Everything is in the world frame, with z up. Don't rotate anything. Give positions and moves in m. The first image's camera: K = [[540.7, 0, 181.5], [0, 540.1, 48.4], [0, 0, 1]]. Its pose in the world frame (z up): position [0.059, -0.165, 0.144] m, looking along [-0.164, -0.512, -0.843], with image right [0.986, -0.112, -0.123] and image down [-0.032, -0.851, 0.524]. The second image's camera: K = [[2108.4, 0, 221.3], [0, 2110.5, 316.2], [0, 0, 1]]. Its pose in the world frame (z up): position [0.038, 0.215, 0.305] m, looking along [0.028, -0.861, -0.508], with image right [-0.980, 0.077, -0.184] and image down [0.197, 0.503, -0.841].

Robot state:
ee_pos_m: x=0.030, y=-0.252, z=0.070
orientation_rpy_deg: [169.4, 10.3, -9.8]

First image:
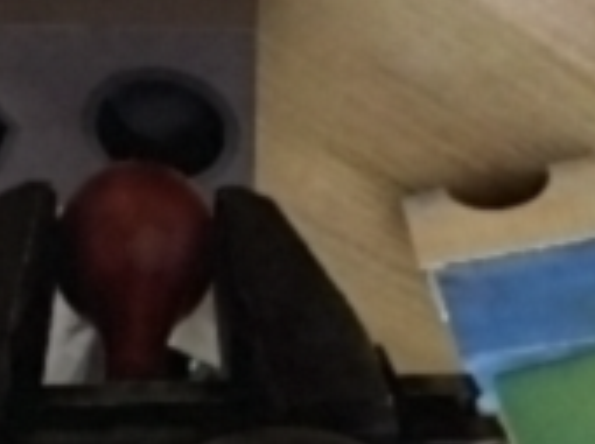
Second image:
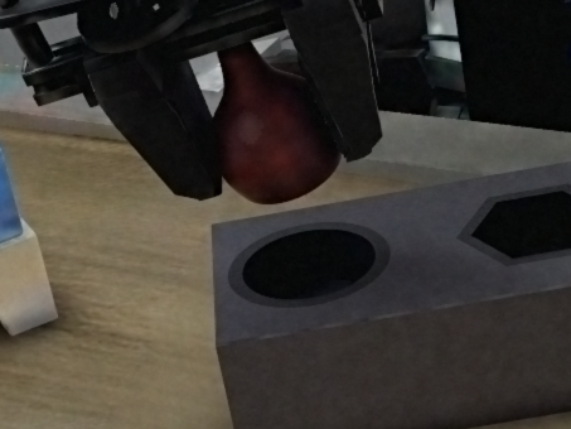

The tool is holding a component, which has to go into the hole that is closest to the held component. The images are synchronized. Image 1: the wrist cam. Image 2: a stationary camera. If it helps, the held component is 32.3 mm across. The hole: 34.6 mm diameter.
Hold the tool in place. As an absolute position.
x=0.030, y=-0.252, z=0.070

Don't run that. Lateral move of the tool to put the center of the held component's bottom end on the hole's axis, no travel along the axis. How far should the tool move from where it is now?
x=0.000, y=-0.003, z=0.000

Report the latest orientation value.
[169.4, 10.3, -9.8]
